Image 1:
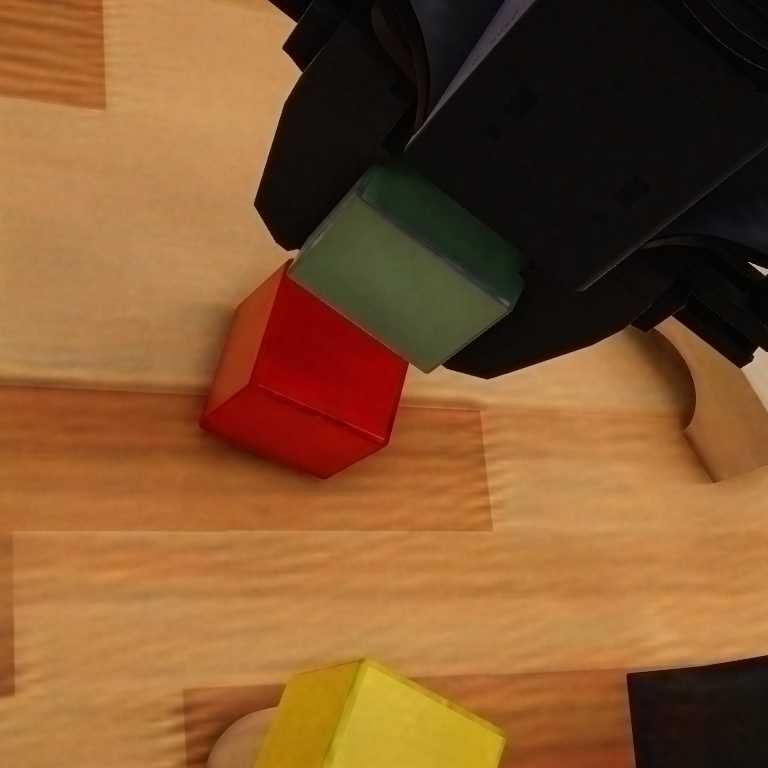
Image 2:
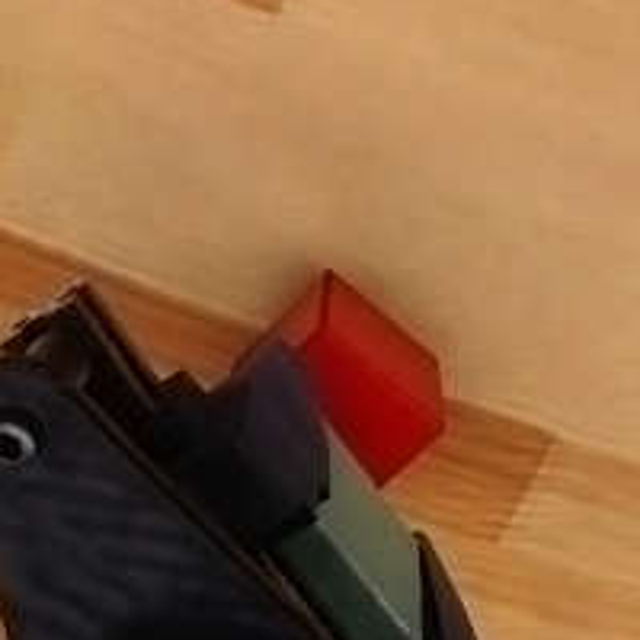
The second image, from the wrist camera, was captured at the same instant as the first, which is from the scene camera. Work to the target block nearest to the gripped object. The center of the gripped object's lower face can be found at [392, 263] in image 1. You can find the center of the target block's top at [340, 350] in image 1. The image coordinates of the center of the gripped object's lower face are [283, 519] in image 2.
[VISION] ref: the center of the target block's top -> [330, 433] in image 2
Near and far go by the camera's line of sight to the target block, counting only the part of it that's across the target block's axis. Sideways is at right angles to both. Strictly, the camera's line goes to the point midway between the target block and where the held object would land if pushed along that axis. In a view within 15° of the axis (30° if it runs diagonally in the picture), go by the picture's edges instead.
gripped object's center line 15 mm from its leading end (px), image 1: [432, 224]
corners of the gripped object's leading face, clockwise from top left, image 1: [358, 154], [492, 253], [427, 377], [282, 274]
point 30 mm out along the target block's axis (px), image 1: [413, 297]
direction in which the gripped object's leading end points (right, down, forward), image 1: [-0.43, 0.34, 0.84]
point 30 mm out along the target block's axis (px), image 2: [323, 527]
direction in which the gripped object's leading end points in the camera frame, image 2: [0.03, -0.15, 0.99]
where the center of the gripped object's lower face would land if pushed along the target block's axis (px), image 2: [298, 405]
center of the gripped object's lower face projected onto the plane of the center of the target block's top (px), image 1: [304, 331]

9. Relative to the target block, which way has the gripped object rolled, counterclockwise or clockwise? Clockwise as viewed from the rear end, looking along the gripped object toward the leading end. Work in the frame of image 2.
clockwise

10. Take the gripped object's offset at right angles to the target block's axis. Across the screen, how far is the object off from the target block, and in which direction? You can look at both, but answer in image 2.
6.1 mm to the left

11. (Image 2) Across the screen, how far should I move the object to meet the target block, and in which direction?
6.1 mm to the right

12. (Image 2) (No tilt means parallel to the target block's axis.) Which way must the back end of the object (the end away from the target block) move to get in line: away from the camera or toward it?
Away from the camera

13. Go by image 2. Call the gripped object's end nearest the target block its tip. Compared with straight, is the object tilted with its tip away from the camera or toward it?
It's tilted with its tip away from the camera.

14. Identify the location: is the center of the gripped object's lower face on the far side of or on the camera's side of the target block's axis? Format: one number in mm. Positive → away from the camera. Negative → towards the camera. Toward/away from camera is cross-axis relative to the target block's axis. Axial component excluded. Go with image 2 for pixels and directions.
-5.1

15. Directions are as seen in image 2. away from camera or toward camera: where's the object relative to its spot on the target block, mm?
toward camera, 5.1 mm
